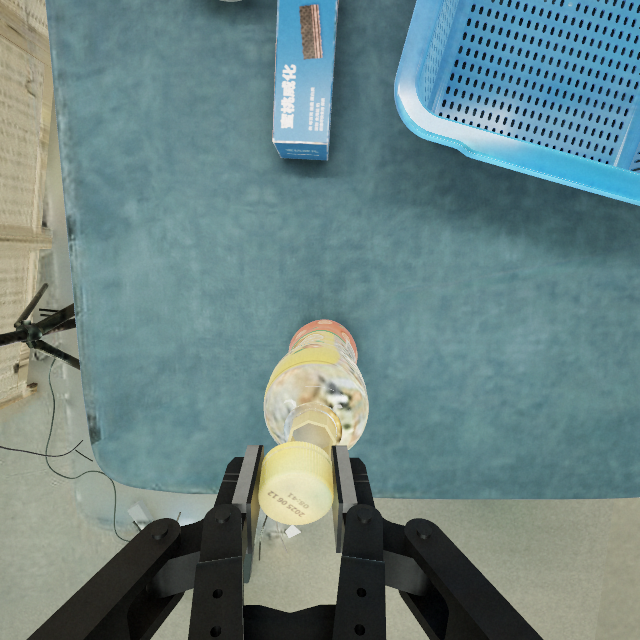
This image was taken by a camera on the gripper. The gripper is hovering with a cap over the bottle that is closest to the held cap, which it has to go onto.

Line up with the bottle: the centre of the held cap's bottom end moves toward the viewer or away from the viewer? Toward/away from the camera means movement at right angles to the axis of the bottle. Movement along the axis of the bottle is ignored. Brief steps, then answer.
Leading end at [297, 468], bottle at [311, 443]
Gap along the axis ≈ 28.0 mm
Pushed straight on, it lands at [302, 438]
Its miss has a component of 3.4 px toward the viewer
Scale that way ≈ 1.85 px/mm
Offset = 3.4 / 1.85 = 1.8 mm
Final answer: Away

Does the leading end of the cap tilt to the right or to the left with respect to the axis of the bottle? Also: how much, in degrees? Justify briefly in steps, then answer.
Leading end at [297, 468]
10 mm back along its center line: [296, 487]
If it were straight, that would be at [294, 481]
The difference has a component of 2.6 px to the right
At about 2.44 px/mm, that's 2.6 / 2.44 = 1.1 mm
Its rear end leans asin(1.1 / 10) = 6° that way, so its leading end points to the left
Final answer: 6° left

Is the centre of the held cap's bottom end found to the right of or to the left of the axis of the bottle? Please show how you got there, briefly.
Leading end at [297, 468], bottle at [311, 443]
Gap along the axis ≈ 28.0 mm
Pushed straight on, it lands at [302, 438]
Its miss has a component of 9.1 px to the left
Scale that way ≈ 1.97 px/mm
Offset = 9.1 / 1.97 = 4.6 mm
Final answer: Left

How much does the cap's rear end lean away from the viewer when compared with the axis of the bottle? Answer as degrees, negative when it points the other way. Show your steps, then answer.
Leading end at [297, 468]
10 mm back along its center line: [296, 487]
If it were straight, that would be at [294, 481]
The difference has a component of 6.1 px away from the viewer
At about 2.25 px/mm, that's 6.1 / 2.25 = 2.7 mm
Its rear end leans asin(2.7 / 10) = 16° that way, so its leading end points toward the viewer
Final answer: 16

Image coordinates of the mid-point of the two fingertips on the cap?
[297, 472]

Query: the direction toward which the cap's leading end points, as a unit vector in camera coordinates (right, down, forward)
[-0.02, -0.42, 0.91]

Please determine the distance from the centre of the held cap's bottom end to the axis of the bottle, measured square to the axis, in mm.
5.0
